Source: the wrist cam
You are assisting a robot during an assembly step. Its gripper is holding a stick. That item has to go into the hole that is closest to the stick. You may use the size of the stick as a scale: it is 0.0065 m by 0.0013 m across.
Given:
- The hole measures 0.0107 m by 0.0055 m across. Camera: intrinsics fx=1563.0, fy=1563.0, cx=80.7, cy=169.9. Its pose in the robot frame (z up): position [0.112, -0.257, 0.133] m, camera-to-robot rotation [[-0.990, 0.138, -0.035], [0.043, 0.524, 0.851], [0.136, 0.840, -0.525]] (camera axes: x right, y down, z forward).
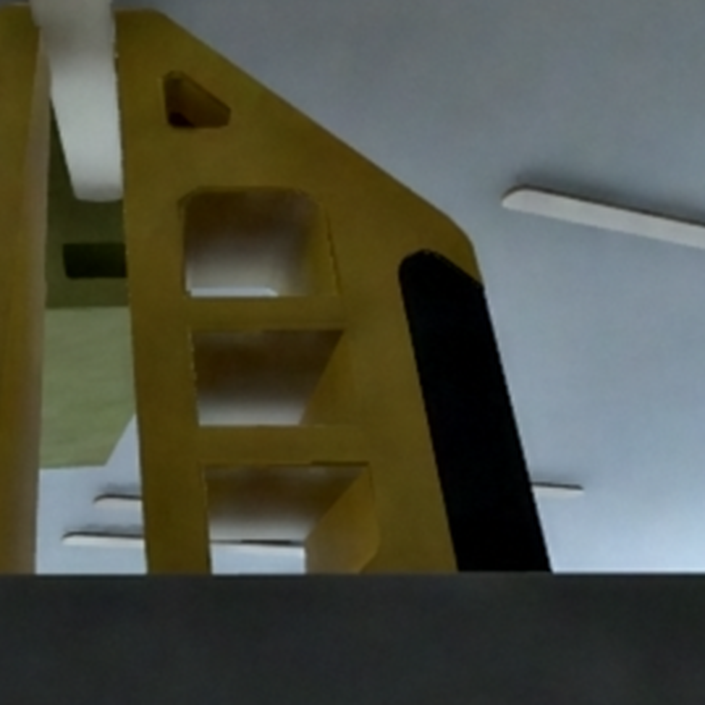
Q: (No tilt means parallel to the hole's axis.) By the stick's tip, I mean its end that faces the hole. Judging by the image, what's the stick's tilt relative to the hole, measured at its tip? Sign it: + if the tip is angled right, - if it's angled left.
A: 5°
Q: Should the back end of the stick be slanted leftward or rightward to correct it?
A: It should be slanted rightward.
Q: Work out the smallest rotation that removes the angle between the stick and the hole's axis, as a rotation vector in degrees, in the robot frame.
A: [20, -5, -16]
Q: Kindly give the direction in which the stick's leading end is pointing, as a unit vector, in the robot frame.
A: [-0.05, 0.94, -0.34]
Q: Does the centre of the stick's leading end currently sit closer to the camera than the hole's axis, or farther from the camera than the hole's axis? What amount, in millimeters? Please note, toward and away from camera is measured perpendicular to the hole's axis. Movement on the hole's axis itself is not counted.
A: Farther, 7 mm
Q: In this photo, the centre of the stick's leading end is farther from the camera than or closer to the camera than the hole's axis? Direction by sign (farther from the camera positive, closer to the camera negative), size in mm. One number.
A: 7
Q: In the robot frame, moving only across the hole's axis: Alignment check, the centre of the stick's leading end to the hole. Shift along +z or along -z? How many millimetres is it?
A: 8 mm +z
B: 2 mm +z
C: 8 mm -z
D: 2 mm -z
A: A
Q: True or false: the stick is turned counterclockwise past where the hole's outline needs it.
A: False
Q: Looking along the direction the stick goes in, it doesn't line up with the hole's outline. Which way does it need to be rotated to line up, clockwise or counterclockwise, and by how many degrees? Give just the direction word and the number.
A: counterclockwise 7
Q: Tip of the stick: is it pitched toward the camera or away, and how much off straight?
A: Away, 26°
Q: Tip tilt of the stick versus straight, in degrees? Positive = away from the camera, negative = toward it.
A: +26°
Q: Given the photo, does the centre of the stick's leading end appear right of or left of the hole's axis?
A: Left
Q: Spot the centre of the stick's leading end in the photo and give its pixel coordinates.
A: (99, 196)
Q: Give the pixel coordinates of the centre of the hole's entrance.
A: (102, 260)
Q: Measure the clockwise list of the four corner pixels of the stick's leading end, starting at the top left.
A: (79, 191), (120, 191), (120, 201), (79, 201)
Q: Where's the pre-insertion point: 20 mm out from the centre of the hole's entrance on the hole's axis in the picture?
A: (137, 179)
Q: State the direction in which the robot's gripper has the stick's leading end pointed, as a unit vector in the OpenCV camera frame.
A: [0.04, 0.20, 0.98]
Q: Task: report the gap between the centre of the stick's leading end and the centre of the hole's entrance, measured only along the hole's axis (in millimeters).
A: 3 mm
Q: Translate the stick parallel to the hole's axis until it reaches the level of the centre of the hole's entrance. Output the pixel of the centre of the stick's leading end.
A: (95, 207)
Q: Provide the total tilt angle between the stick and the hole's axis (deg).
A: 26 degrees
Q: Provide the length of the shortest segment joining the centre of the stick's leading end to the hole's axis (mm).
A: 8 mm
